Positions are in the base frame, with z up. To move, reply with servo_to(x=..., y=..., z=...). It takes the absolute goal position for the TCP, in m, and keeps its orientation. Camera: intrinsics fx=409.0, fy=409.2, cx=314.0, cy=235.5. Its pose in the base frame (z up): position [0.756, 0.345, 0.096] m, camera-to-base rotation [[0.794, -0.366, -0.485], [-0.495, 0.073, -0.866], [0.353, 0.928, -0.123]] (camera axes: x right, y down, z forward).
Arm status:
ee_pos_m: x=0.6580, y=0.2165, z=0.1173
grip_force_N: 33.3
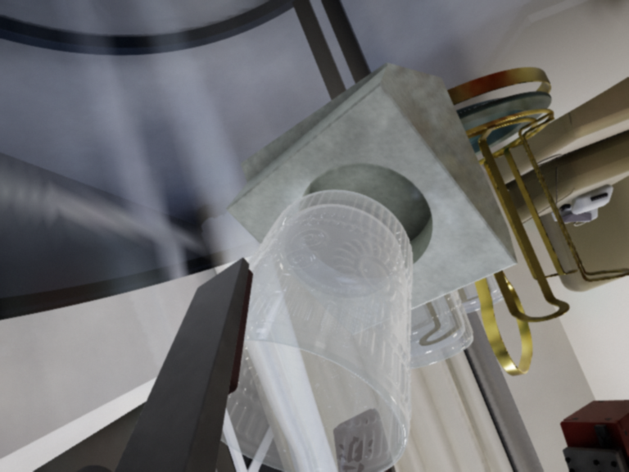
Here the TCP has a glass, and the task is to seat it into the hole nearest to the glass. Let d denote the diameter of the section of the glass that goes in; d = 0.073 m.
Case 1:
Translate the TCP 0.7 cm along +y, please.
servo_to(x=0.6580, y=0.2235, z=0.1173)
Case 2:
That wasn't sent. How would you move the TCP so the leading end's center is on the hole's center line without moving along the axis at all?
servo_to(x=0.6649, y=0.2147, z=0.1203)
